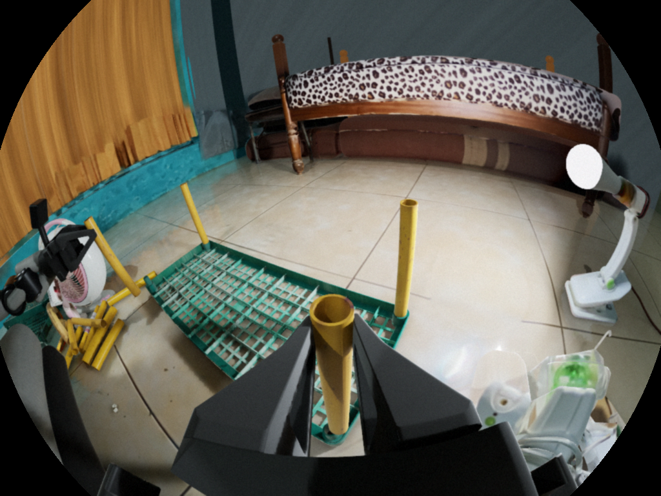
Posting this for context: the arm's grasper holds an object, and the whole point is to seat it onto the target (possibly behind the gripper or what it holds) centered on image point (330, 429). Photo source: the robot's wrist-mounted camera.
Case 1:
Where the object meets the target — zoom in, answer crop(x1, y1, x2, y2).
crop(300, 360, 400, 460)
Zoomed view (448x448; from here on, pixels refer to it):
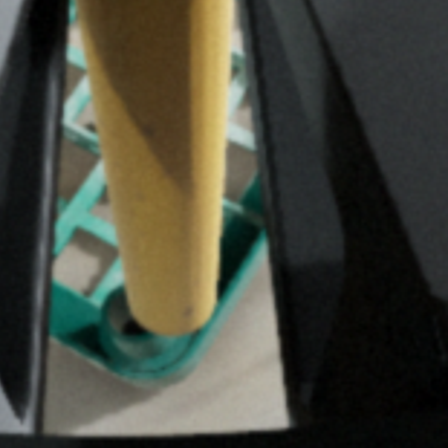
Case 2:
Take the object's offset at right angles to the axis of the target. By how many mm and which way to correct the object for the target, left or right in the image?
9.2 mm left
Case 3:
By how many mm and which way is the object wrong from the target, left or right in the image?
9.2 mm right
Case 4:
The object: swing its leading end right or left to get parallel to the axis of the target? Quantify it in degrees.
right, 5°
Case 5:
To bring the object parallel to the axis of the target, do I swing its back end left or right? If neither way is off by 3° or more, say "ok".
left
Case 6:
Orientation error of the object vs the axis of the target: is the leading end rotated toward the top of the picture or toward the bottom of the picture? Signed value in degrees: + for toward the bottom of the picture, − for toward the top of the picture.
3
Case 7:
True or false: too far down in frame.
False
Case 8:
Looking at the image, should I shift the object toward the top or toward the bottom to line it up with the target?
Shift it toward the bottom of the image.
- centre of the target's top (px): [133, 312]
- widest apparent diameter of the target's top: 68 px
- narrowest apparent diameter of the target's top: 60 px
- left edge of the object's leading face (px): [128, 298]
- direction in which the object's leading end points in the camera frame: [0.04, 0.86, 0.51]
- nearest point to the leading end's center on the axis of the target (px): [131, 308]
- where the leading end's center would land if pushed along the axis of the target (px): [173, 302]
